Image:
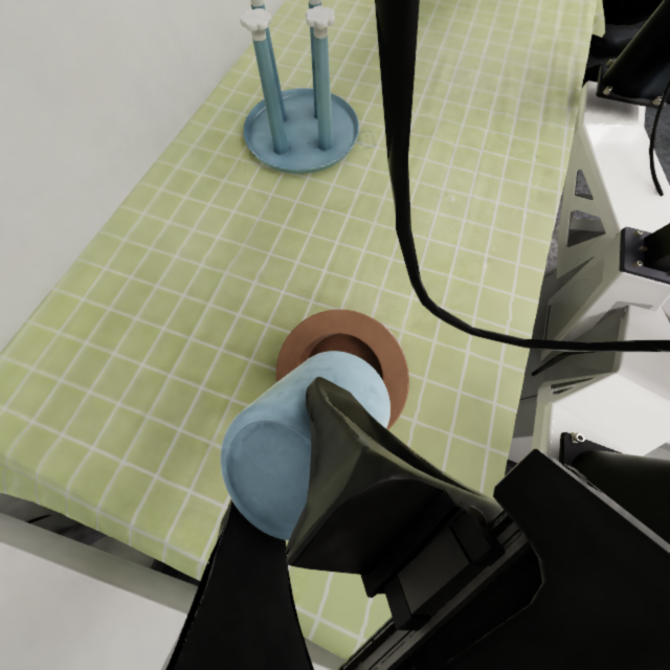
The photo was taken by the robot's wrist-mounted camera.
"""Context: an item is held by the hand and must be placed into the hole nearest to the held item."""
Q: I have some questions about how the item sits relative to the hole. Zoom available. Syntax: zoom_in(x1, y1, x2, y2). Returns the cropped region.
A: zoom_in(220, 300, 450, 530)
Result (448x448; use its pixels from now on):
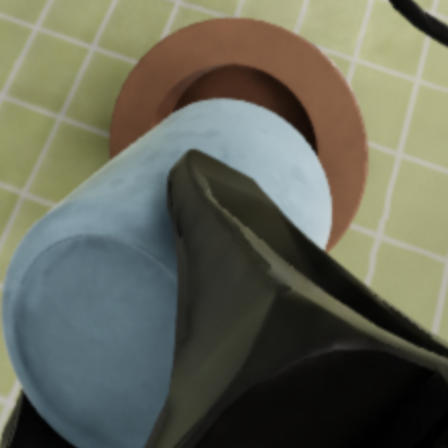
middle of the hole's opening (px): (229, 151)
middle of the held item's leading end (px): (226, 201)
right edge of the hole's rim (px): (318, 156)
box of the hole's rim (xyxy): [149, 64, 317, 238]
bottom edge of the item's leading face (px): (228, 300)
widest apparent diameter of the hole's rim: 177 px
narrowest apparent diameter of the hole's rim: 166 px
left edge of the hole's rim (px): (148, 147)
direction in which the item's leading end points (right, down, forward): [0.31, -0.08, 0.95]
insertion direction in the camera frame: [0.25, -0.01, 0.97]
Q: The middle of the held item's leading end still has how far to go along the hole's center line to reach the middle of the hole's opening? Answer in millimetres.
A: Can't tell exactly from this far: probably 31 to 53 mm. A closer look would settle it.
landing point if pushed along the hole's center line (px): (246, 177)
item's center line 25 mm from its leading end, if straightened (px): (207, 224)
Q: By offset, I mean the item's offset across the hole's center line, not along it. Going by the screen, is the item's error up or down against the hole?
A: The error is down on the screen.
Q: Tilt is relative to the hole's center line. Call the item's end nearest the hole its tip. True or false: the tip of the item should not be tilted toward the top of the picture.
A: True
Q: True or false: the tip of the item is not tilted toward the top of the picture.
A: False
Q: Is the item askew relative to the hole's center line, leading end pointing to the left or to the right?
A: right
